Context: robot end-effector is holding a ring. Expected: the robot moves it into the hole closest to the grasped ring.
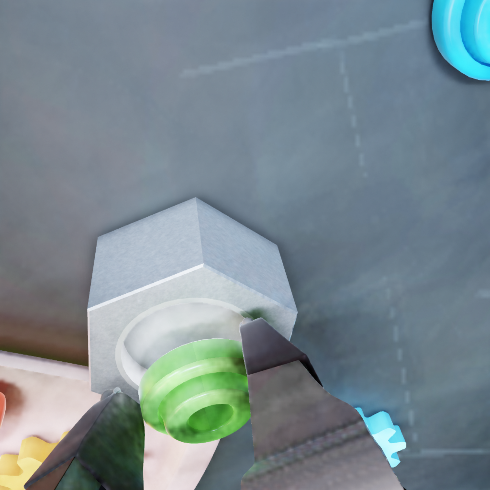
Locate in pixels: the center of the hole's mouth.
[191, 354]
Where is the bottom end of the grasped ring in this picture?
[200, 377]
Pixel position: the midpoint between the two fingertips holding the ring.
[191, 369]
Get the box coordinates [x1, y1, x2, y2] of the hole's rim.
[120, 302, 260, 398]
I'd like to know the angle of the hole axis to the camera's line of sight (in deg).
48.4
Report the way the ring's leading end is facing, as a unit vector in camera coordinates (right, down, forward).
[-0.28, -0.65, 0.71]
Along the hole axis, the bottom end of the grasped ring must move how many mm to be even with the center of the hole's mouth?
5.1 mm
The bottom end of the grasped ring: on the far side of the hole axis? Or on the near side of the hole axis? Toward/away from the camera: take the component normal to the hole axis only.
far side
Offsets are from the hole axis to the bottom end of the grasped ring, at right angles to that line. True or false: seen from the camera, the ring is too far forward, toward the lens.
False
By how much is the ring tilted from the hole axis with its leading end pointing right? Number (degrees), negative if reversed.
-8.4
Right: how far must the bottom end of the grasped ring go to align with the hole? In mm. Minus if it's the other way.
-2.0
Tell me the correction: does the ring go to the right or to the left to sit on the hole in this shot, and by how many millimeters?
To the left, 2.0 millimeters
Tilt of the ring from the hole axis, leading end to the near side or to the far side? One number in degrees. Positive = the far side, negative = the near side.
-5.3
